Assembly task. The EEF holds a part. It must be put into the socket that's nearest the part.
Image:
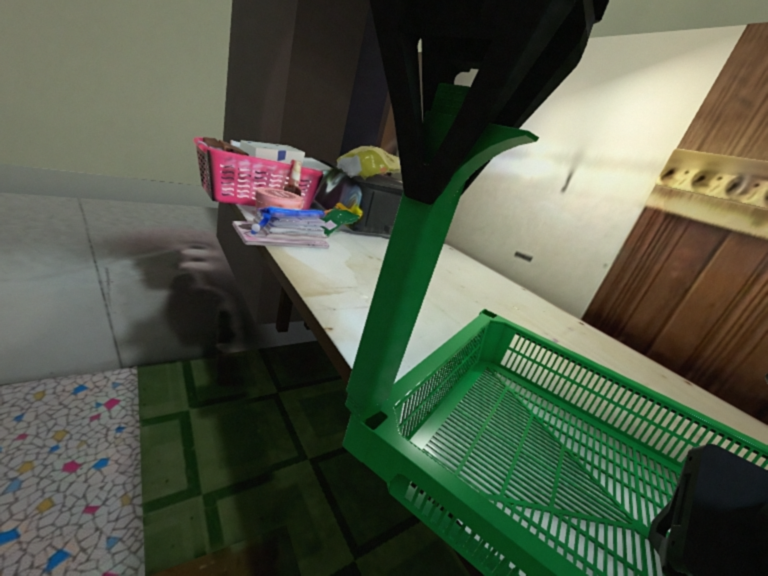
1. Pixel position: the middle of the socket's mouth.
[370, 415]

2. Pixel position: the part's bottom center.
[361, 408]

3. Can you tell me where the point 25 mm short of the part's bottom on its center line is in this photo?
[372, 375]

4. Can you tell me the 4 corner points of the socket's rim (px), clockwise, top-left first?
[352, 414], [368, 401], [388, 416], [373, 430]

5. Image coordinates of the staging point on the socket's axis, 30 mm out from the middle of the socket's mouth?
[383, 377]

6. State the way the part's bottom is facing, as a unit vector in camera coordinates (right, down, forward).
[-0.26, 0.88, 0.38]

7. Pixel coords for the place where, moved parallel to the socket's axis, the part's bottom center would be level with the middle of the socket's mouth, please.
[360, 414]

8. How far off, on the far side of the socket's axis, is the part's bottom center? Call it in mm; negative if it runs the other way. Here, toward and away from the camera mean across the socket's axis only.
-1.7

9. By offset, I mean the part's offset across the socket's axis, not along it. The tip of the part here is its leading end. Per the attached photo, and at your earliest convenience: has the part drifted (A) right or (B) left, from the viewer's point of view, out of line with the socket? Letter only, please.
B

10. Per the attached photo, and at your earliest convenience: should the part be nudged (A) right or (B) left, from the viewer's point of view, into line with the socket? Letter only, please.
A

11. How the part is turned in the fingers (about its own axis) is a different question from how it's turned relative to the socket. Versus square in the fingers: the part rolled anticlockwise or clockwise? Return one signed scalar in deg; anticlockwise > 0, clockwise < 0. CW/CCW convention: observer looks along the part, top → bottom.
-10

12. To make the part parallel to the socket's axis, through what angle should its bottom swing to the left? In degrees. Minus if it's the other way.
0

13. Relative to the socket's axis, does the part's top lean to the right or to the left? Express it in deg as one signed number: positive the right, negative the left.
0

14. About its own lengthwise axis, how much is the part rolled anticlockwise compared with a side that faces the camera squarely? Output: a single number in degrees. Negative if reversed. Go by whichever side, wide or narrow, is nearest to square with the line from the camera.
-35

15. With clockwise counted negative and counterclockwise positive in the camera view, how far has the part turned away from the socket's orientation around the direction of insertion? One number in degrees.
-10°
